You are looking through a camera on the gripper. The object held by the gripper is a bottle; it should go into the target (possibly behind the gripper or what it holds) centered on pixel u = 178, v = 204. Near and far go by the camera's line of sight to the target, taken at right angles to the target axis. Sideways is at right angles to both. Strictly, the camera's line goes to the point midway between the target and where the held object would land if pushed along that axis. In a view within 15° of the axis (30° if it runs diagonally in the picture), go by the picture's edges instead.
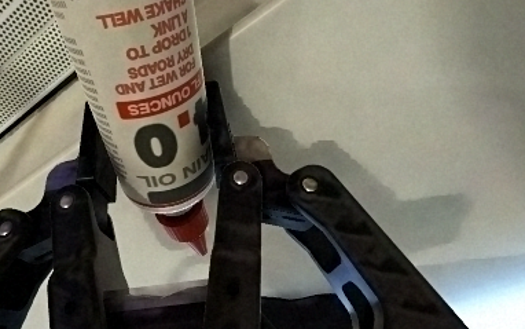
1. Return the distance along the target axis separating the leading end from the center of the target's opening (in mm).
3.4 mm
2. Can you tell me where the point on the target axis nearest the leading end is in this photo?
[176, 199]
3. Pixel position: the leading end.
[175, 199]
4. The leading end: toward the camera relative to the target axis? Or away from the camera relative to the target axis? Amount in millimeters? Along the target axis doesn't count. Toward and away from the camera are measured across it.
away, 0.2 mm
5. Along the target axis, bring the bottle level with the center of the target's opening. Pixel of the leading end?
[177, 204]
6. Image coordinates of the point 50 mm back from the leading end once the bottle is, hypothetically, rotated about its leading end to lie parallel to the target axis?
[133, 119]
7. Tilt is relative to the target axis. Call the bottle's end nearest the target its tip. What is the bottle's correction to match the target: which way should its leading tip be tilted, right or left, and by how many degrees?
Right, 9 degrees
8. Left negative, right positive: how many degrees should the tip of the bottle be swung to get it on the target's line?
9°
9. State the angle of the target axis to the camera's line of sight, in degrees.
41 degrees
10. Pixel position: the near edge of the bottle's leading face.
[183, 214]
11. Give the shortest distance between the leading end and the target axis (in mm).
0.3 mm
